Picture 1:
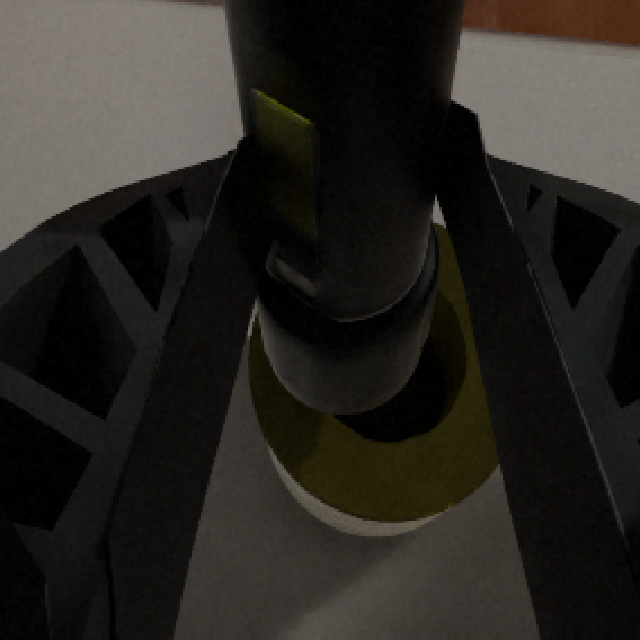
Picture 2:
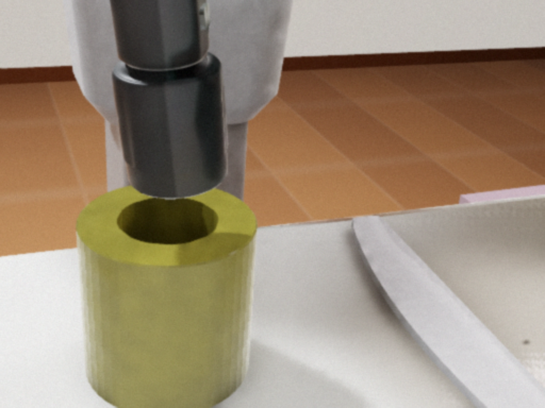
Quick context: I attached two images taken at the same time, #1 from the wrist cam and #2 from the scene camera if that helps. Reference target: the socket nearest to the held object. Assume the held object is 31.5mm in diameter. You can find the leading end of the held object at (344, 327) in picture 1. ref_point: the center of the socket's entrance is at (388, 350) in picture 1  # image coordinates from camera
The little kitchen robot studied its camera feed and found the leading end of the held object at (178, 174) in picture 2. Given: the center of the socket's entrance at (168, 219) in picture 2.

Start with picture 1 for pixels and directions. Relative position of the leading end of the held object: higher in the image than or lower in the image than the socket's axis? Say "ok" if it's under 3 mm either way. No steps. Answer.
ok
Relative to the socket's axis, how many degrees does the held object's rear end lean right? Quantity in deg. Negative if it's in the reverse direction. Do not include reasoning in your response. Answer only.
-1.4
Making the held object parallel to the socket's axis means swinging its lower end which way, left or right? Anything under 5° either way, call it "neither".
neither
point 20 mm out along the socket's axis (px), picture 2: (168, 163)
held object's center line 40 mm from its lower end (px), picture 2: (164, 49)
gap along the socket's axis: 20.5 mm
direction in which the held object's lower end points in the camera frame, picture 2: [0.03, 0.86, 0.51]
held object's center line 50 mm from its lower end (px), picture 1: (344, 204)
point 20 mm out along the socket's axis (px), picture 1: (395, 327)
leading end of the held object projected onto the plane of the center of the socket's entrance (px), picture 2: (178, 232)
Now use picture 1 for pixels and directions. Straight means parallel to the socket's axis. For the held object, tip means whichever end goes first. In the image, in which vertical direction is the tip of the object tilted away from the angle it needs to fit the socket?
Down
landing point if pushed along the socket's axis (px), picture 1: (342, 350)
